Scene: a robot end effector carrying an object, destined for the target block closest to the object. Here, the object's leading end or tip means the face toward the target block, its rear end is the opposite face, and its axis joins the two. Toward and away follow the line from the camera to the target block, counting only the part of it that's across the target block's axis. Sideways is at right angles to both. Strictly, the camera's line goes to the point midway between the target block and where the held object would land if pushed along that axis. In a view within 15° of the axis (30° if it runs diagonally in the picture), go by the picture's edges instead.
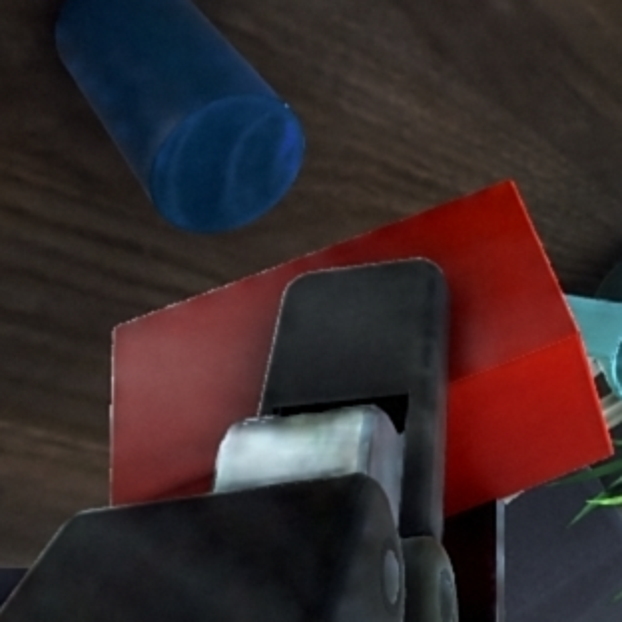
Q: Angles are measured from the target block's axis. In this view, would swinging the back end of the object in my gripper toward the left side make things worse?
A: Yes
